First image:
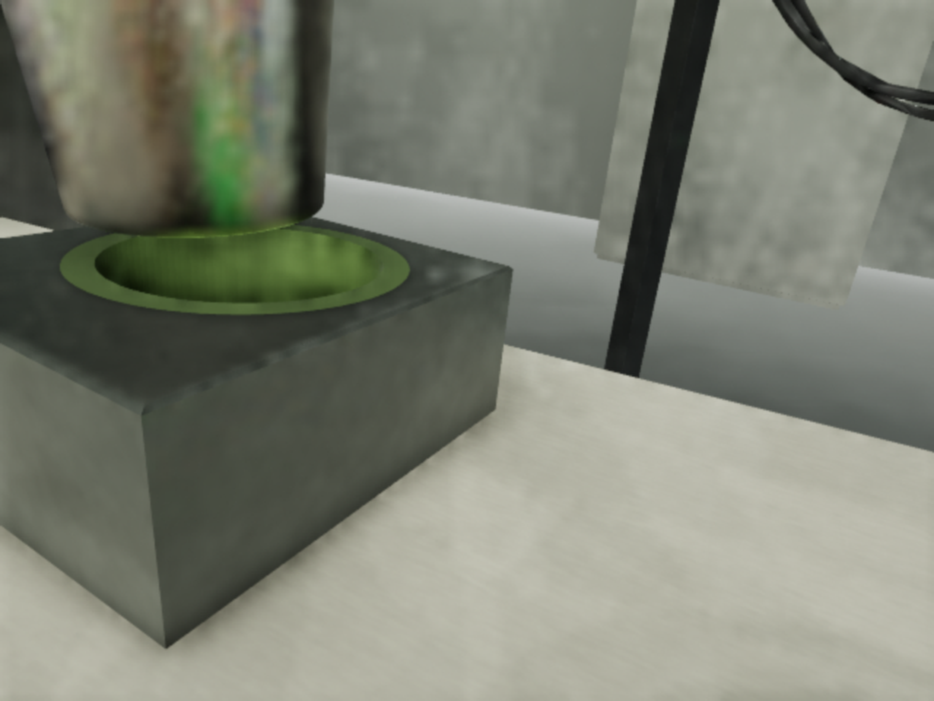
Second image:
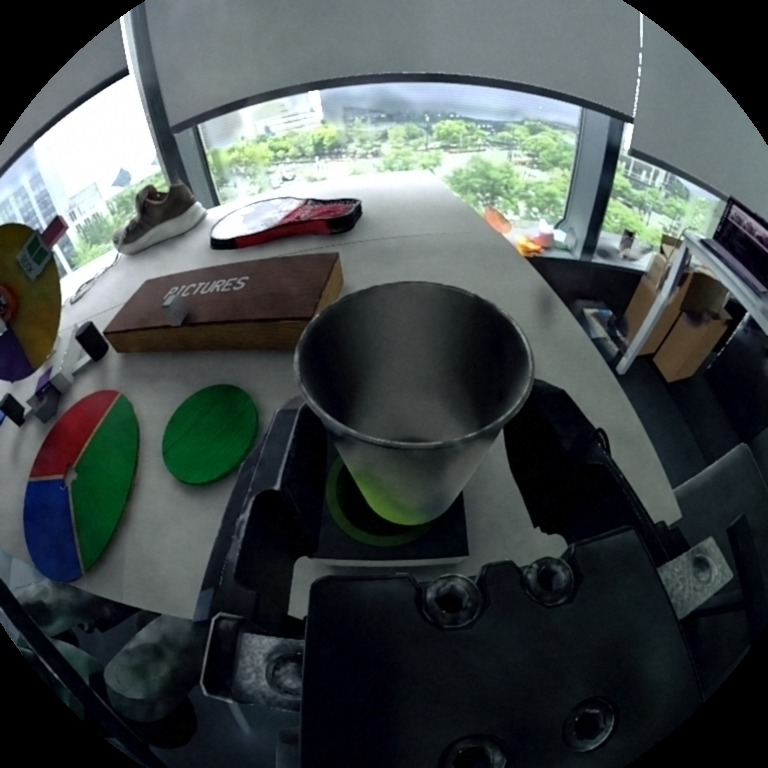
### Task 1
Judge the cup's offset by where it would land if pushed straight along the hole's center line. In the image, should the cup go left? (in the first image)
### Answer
No

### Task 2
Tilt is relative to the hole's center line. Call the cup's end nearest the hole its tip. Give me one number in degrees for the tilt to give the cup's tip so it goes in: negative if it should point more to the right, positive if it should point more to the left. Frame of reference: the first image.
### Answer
+3°

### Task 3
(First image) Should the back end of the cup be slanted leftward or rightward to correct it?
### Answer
It should be slanted rightward.

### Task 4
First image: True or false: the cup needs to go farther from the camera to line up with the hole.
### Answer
False

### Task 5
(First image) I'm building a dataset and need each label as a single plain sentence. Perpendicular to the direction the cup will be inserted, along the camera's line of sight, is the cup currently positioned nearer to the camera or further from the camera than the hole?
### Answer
It is positioned further from the camera.

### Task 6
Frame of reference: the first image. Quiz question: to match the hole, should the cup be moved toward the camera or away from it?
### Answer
Toward it

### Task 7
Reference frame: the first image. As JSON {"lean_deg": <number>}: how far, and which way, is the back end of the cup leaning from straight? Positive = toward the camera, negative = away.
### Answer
{"lean_deg": 2}

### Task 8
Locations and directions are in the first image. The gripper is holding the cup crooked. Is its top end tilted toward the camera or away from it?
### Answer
toward
